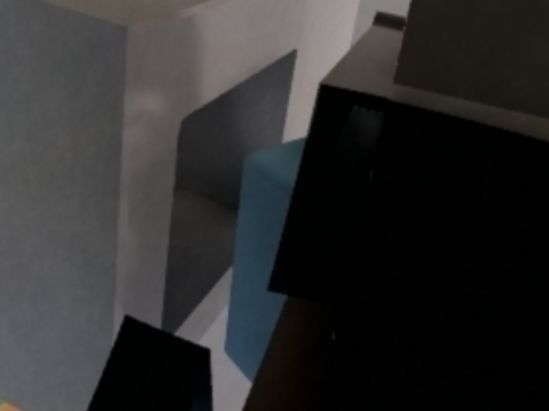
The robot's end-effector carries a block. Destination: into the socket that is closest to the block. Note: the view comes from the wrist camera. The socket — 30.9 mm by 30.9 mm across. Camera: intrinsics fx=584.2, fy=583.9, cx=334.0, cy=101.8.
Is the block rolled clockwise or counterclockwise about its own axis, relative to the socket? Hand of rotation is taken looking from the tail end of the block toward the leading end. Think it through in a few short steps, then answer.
Across its leading end, its midline runs from [306, 301] to [340, 121]
Matched to the socket, that would run from [302, 304] to [344, 119]
So it's rolled about 3° counterclockwise
Answer: counterclockwise
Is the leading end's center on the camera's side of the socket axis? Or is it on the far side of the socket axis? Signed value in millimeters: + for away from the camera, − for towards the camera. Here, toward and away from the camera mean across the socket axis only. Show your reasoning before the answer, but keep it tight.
Leading end at [322, 218], socket at [235, 184]
Gap along the axis ≈ 11.7 mm
Pushed straight in, it lands at [243, 190]
Its miss has a component of 10.1 px away from the camera
Scale that way ≈ 2.48 px/mm
Offset = 10.1 / 2.48 = 4.1 mm
Answer: +4.1
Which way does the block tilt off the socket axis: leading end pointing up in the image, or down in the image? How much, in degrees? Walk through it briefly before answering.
Leading end at [322, 218]
10 mm back along its center line: [377, 261]
If it were straight, that would be at [393, 244]
The difference has a component of 21.1 px down in the image
At about 8.08 px/mm, that's 21.1 / 8.08 = 2.6 mm
Its tail end leans asin(2.6 / 10) = 15° that way, so its leading end points up in the image
Answer: up, 15°
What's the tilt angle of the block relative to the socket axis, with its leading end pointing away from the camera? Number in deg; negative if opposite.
+22
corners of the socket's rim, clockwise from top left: [179, 120], [298, 46], [268, 221], [158, 352]
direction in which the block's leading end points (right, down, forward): [-0.69, -0.41, 0.60]
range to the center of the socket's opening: 7.9 cm
